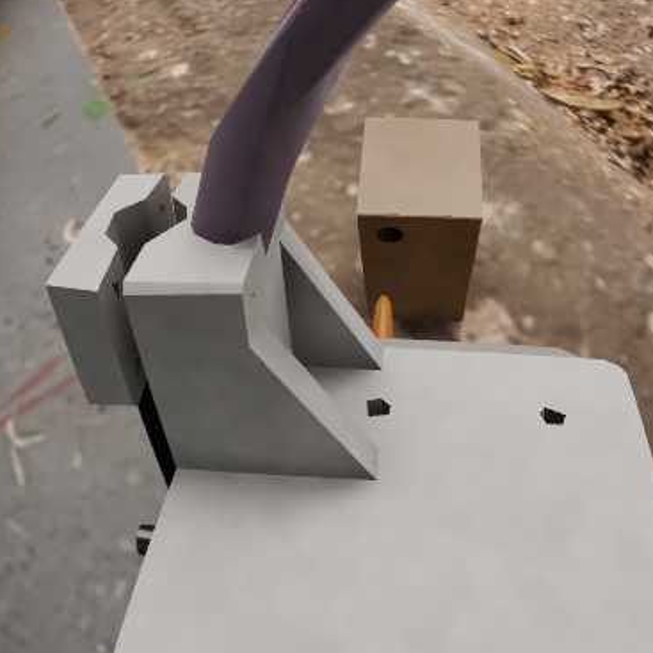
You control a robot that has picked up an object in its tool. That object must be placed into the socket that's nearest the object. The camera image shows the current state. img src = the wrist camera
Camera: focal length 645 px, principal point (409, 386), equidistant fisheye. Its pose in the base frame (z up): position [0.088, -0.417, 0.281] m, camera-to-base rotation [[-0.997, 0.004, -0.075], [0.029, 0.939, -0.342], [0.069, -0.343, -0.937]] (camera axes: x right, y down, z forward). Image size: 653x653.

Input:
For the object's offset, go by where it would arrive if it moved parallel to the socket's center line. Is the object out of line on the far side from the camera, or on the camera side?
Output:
On the far side from the camera, 2.1 mm.
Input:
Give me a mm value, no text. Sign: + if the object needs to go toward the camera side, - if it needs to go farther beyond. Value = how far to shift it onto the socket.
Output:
2.1
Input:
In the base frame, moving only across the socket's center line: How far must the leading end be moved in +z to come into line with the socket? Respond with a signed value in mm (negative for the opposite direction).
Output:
2.1
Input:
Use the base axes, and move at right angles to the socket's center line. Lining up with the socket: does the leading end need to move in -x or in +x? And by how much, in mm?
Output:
-x, 0.7 mm
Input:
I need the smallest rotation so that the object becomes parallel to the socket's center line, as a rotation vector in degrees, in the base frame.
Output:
[-7, 0, 0]
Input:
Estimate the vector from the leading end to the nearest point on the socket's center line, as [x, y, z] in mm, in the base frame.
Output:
[-0.7, 0.0, 2.1]
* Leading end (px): (384, 297)
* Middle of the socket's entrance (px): (389, 235)
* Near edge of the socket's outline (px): (390, 227)
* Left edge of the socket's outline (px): (375, 234)
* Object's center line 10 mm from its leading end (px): (382, 325)
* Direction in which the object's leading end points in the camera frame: [0.01, -0.89, 0.46]
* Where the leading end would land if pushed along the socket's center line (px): (387, 238)
